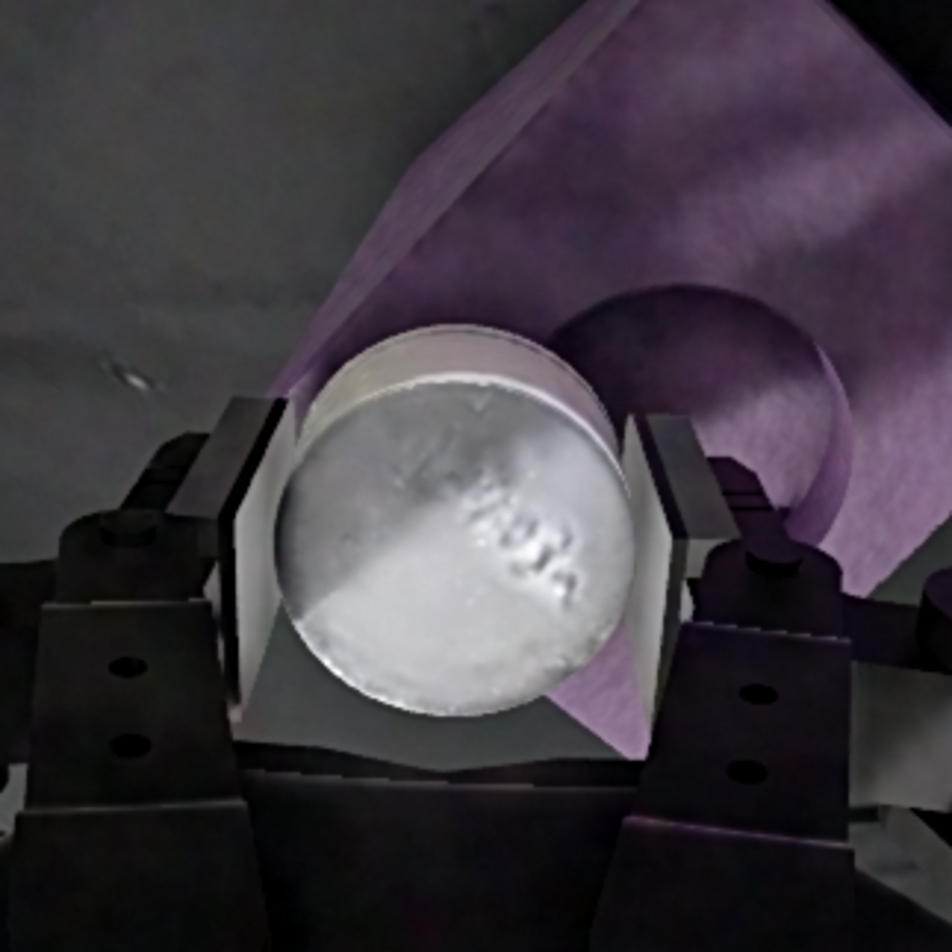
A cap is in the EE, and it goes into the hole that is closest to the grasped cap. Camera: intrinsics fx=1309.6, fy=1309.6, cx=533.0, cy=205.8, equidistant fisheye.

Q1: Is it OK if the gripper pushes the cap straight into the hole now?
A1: Not yet. Tilt the cap's back end 4° left and 3° away from the camera, pivoting on its leading end. Move the cap 26.9 mm right. Then push it straight in.
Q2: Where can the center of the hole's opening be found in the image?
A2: [675, 460]
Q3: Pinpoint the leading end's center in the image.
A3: [457, 487]
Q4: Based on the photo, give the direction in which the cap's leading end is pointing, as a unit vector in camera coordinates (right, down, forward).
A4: [-0.05, -0.11, 0.99]
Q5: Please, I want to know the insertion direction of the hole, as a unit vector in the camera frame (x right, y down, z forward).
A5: [0.01, -0.17, 0.99]
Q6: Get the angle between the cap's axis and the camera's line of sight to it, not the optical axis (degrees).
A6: 19°
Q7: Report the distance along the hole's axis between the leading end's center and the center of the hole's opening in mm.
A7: 3.6 mm
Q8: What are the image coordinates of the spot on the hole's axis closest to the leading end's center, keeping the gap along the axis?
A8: [677, 471]
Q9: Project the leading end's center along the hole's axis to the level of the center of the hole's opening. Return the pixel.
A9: [459, 476]
